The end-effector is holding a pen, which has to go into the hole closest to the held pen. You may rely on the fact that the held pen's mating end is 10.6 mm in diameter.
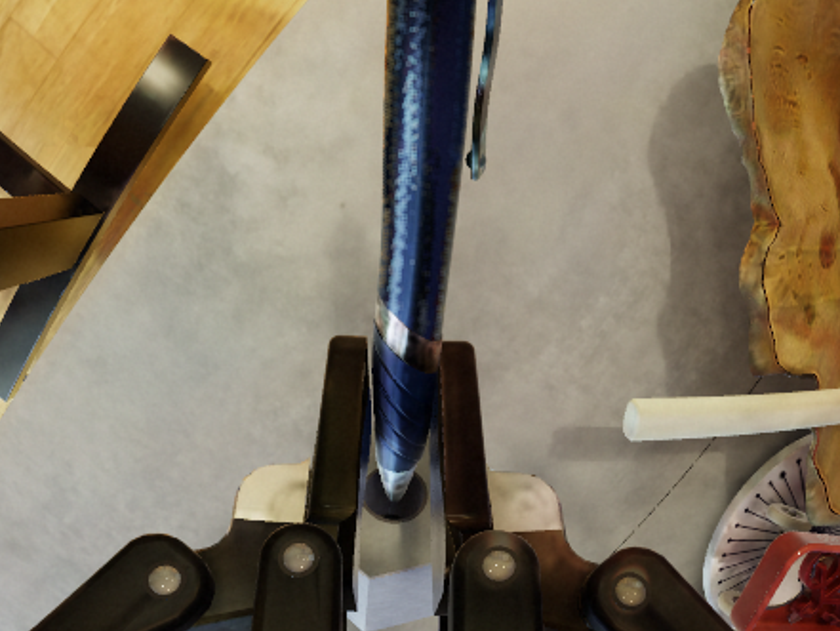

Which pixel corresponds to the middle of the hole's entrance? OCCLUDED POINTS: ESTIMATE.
(393, 493)

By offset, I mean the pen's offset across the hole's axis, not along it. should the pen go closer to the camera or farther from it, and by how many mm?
farther from the camera, 1.6 mm

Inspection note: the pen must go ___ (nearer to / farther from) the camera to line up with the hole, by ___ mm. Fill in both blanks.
Farther from, 1.6 mm

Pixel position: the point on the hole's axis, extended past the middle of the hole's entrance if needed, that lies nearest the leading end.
(394, 490)

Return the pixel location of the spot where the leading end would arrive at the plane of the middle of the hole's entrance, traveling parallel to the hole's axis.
(394, 499)

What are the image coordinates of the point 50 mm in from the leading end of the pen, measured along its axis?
(409, 326)

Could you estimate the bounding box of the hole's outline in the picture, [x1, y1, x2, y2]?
[363, 468, 423, 519]

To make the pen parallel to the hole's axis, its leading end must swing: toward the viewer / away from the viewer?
Away

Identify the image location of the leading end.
(394, 496)

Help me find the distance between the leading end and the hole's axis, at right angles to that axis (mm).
1.6 mm
